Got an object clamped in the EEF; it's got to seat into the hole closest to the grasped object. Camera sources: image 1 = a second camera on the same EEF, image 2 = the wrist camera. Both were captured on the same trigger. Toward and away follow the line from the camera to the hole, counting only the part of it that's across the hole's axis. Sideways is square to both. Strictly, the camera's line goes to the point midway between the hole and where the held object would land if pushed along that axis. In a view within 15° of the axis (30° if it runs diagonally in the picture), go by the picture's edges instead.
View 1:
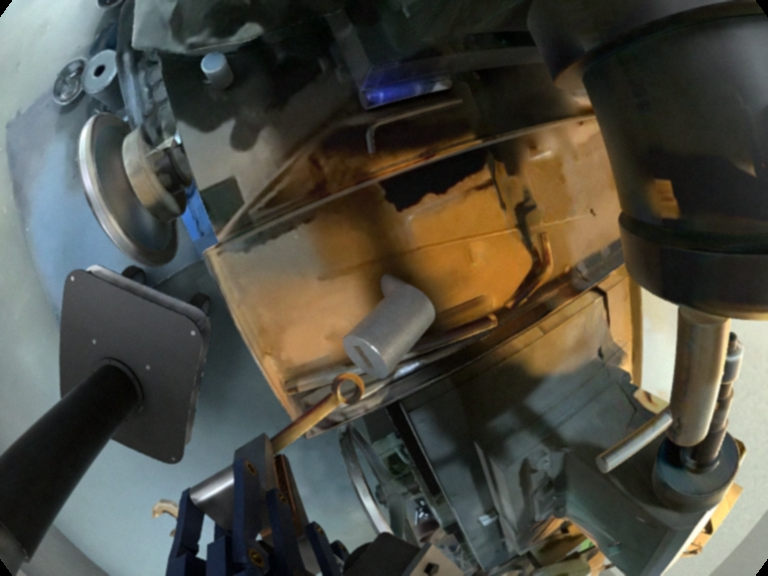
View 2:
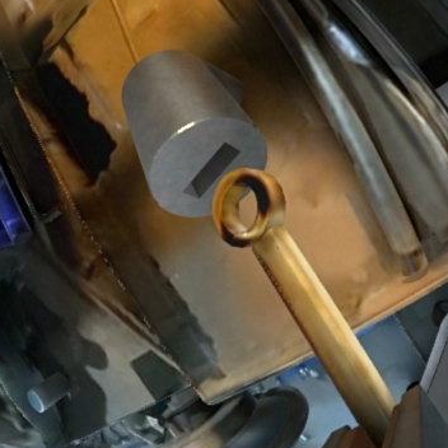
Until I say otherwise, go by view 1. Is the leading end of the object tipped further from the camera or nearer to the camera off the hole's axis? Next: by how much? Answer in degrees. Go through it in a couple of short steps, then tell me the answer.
If it were straight, the object would be seen about 69° from end-on
It's seen about 77° from end-on
Its back end leans 77 - 69 = 8° further from the camera, so its leading end points nearer to the camera
Final answer: 8° nearer

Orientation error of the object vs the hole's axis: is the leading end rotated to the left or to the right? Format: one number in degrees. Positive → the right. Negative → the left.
7

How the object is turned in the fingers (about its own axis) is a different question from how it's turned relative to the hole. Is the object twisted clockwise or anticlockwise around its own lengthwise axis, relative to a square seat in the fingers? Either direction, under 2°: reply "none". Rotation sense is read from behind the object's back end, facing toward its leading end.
anticlockwise

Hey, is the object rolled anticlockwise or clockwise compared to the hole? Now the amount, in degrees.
12° anticlockwise

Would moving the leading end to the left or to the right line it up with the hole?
left

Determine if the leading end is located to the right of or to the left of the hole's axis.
right
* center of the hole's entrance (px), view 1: x=364, y=357
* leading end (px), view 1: x=359, y=378
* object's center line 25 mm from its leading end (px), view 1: x=327, y=404
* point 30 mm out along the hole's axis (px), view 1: x=332, y=391
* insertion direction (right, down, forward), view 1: [0.59, -0.56, 0.58]
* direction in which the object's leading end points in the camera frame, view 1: [0.72, -0.53, 0.44]
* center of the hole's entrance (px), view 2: x=211, y=171
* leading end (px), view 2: x=229, y=181
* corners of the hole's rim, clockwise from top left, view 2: x=225, y=141, x=241, y=151, x=199, y=199, x=182, y=192
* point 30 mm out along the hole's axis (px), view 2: x=253, y=247
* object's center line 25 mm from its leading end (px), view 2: x=280, y=260
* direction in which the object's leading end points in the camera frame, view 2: [-0.50, -0.81, 0.31]
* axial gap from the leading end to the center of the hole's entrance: 12.7 mm
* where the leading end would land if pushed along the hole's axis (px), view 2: x=213, y=153
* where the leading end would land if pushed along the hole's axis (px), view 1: x=372, y=364

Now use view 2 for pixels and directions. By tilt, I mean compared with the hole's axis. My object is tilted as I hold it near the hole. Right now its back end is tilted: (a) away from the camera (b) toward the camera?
a

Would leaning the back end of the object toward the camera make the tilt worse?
No
